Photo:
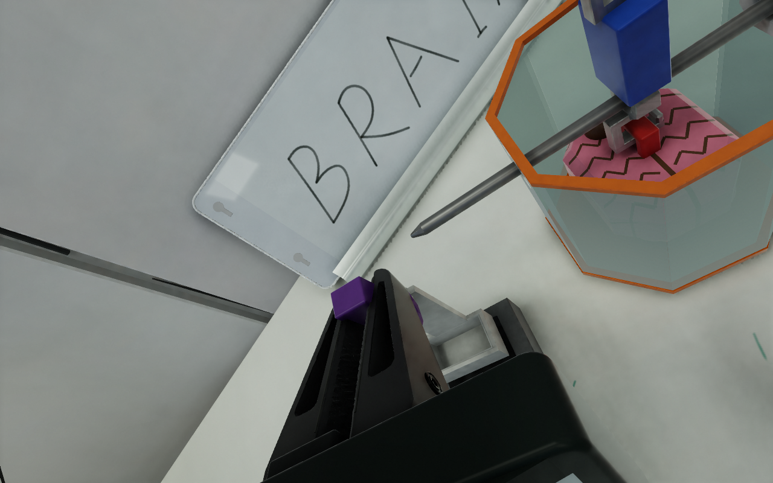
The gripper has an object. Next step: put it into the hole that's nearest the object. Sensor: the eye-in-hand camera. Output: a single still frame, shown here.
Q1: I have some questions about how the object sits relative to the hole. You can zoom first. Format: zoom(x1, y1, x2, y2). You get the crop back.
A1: zoom(270, 173, 580, 483)
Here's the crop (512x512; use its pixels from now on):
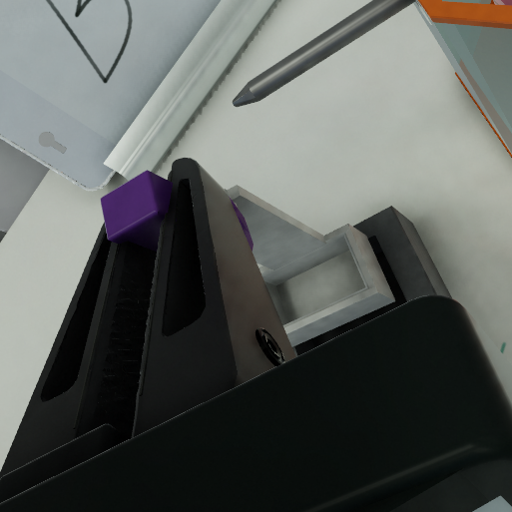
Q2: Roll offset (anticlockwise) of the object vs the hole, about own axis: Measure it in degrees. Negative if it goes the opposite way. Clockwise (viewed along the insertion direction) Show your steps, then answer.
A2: Across its leading end, its midline runs from [316, 259] to [342, 325]
Matched to the hole, that would run from [315, 259] to [342, 325]
So it's rolled about 1° clockwise
=> -1
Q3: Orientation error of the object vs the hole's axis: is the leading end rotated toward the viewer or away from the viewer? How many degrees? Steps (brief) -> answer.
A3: If it were straight, the object would be seen about 25° from end-on
It's seen about 24° from end-on
Its back end leans 25 - 24 = 1° toward the viewer, so its leading end points away from the viewer
=> 1° away
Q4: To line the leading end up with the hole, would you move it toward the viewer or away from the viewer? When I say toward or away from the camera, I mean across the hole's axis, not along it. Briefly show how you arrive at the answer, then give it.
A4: Leading end at [328, 291], hole at [336, 296]
Gap along the axis ≈ 2.8 mm
Pushed straight in, it lands at [332, 292]
Its miss has a component of 5.4 px away from the viewer
Scale that way ≈ 2.88 px/mm
Offset = 5.4 / 2.88 = 1.9 mm
=> toward
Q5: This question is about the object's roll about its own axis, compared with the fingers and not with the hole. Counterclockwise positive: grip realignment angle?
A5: +2°
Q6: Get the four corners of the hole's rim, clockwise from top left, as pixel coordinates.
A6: [273, 286], [374, 233], [410, 307], [299, 359]
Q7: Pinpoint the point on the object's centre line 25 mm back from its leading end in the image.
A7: [295, 277]
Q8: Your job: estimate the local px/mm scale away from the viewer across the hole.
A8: 2.9
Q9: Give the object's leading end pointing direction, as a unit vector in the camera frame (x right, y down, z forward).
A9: [0.55, 0.37, 0.75]
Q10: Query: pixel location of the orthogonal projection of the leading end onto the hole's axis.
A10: [333, 294]
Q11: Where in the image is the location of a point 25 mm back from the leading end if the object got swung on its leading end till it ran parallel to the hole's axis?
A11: [295, 276]
